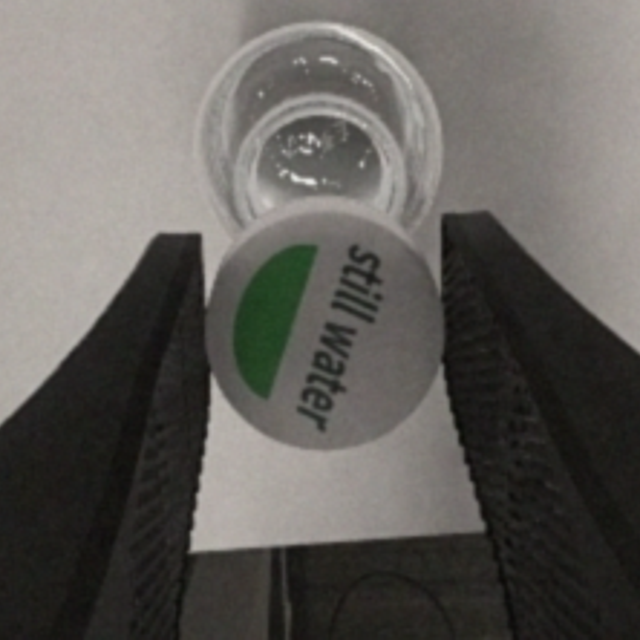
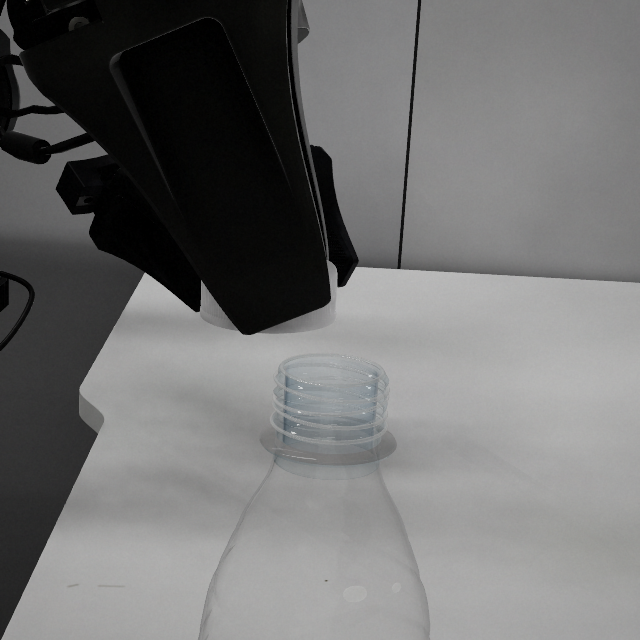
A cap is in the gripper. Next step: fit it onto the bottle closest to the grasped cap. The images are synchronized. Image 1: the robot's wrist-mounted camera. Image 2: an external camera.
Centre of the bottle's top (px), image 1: (320, 186)
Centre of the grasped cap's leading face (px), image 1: (324, 307)
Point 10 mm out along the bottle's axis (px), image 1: (320, 195)
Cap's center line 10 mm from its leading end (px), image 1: (324, 328)
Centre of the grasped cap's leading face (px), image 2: (268, 315)
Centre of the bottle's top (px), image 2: (332, 367)
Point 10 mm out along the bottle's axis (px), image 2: (335, 326)
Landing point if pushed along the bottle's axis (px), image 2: (266, 363)
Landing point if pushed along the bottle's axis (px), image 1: (323, 287)

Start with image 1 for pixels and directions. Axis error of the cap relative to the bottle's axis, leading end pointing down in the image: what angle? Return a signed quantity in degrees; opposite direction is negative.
-1

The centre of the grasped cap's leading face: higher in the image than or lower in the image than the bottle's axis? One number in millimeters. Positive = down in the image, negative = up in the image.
15.4

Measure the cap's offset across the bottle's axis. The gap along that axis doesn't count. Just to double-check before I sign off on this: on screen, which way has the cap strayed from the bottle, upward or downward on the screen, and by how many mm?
Downward, 15.4 mm

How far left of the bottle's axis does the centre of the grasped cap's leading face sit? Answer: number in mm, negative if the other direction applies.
-0.5
